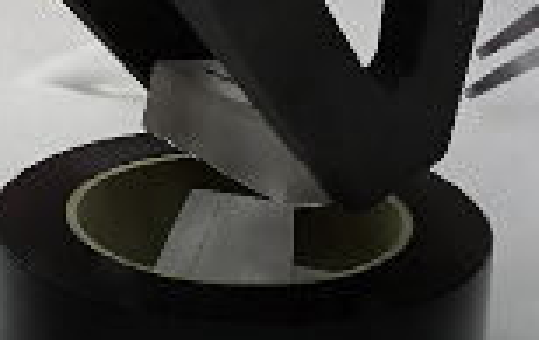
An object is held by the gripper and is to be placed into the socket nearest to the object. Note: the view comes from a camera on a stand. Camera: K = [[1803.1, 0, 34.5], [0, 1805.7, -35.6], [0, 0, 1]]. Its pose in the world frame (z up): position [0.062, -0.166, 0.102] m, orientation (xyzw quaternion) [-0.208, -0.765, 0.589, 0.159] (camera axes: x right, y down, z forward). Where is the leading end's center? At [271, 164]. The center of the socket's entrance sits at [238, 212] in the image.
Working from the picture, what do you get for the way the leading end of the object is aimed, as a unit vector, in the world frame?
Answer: [0.21, -0.03, -0.98]
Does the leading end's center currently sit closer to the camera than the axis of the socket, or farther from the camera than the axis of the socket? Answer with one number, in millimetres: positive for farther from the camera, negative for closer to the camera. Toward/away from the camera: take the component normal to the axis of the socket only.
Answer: +2.6
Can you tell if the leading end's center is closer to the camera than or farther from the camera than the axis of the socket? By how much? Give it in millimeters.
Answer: 2.6 mm farther
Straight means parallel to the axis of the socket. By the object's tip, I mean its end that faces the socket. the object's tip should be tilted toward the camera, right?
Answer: no
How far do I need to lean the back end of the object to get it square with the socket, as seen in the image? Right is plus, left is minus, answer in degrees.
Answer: -10°
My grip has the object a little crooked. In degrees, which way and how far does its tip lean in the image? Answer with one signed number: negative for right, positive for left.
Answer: 10°
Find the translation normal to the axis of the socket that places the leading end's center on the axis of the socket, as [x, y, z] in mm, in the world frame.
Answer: [4.5, -0.2, 0.0]
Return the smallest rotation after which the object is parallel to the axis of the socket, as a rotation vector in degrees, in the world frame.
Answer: [1, 12, 0]
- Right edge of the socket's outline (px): [403, 220]
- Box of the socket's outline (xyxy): [77, 154, 402, 281]
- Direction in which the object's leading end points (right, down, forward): [-0.19, 0.97, 0.17]
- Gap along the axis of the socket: 5.1 mm
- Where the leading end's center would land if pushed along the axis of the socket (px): [270, 205]
